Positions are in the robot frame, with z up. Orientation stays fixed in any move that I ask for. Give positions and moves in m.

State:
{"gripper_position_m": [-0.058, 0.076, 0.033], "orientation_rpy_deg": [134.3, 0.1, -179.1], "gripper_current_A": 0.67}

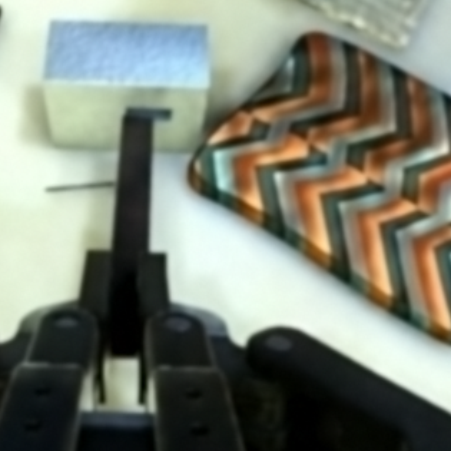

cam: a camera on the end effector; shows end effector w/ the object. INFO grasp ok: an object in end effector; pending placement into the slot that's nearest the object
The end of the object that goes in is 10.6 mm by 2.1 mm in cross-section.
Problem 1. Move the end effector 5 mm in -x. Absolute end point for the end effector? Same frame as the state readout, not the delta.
[-0.063, 0.076, 0.033]
